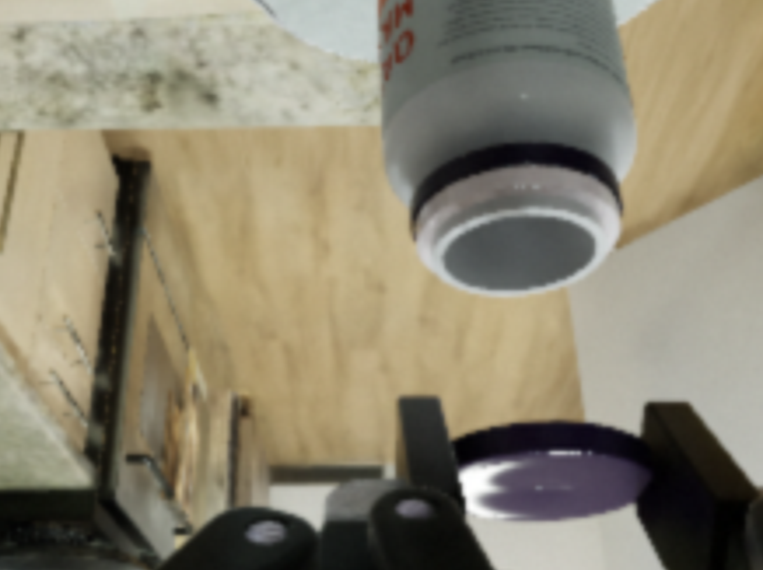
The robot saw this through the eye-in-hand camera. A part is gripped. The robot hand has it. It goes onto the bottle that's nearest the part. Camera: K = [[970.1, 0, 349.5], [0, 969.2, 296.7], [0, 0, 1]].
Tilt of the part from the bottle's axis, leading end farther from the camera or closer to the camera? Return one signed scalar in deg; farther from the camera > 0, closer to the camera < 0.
+2
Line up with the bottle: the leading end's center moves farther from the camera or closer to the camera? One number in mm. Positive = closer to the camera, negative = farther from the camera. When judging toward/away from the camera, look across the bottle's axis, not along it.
+8.1
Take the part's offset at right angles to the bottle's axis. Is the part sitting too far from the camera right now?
Yes
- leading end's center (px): (539, 462)
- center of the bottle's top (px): (518, 256)
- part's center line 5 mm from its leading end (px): (541, 490)
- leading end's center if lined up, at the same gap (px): (539, 446)
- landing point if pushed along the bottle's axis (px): (520, 278)
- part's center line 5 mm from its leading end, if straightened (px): (542, 490)
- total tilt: 2 deg
